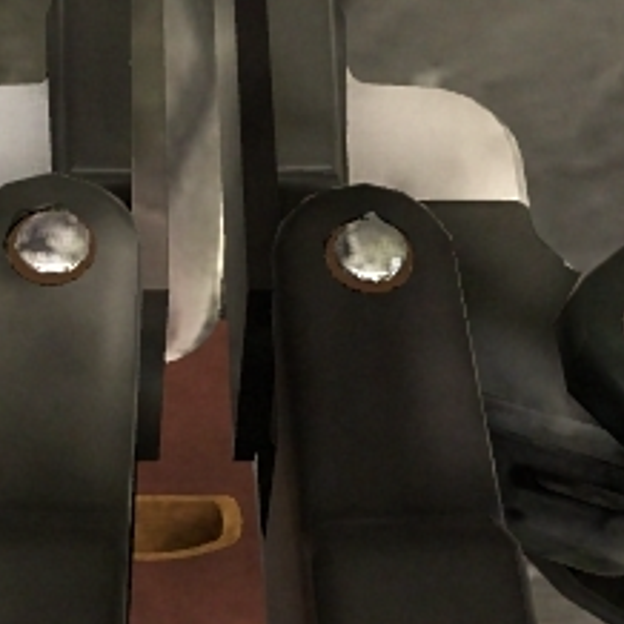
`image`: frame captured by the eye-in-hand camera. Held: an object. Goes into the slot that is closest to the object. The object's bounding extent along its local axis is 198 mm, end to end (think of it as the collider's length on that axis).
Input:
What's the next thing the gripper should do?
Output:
Swing the object's back end 12° away from the camera, pivoting on its leading end. Then guide it straight in.
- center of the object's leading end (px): (159, 354)
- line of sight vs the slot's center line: 39°
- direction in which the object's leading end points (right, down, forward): [-0.06, 0.67, 0.74]
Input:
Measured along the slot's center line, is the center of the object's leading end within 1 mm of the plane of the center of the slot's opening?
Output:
no
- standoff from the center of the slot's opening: 30 mm
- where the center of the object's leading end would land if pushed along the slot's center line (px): (149, 539)
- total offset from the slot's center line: 2 mm
